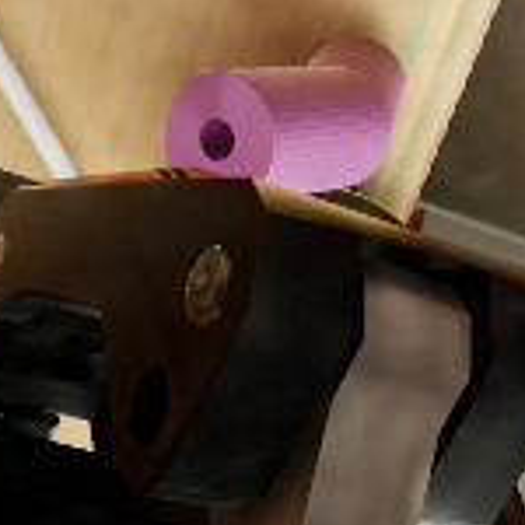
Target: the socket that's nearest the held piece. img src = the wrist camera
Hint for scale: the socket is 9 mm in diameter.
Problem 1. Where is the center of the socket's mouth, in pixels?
[216, 139]
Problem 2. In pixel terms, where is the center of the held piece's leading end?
[222, 182]
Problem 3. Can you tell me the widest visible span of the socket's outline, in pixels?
43 px
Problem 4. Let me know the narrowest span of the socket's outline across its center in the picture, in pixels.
34 px
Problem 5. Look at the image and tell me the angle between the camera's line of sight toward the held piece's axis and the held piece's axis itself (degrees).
35°
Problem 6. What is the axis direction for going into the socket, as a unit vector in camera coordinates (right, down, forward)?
[0.67, -0.06, 0.74]
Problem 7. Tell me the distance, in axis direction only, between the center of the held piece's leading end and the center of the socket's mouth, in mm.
3.6 mm
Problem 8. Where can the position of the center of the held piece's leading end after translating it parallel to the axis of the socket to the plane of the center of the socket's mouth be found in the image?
[232, 181]
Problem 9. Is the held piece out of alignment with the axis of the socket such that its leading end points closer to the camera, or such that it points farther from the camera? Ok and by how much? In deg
Unclear from this view: probably between 23° closer and 12° farther. A closer look or another angle would help.
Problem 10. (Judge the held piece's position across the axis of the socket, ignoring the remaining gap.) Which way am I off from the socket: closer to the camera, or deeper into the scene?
Closer to the camera.
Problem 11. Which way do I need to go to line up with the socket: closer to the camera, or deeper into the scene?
Deeper into the scene.
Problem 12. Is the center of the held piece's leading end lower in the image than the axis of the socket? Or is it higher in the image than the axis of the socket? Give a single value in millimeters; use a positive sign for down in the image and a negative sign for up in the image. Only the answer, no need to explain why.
9.0
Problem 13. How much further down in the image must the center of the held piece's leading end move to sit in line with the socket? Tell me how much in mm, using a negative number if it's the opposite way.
-9.0
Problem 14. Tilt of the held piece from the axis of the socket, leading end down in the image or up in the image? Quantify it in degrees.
Unclear from this view: somewhere between 28° up and 7° down. A closer look or another angle would help.
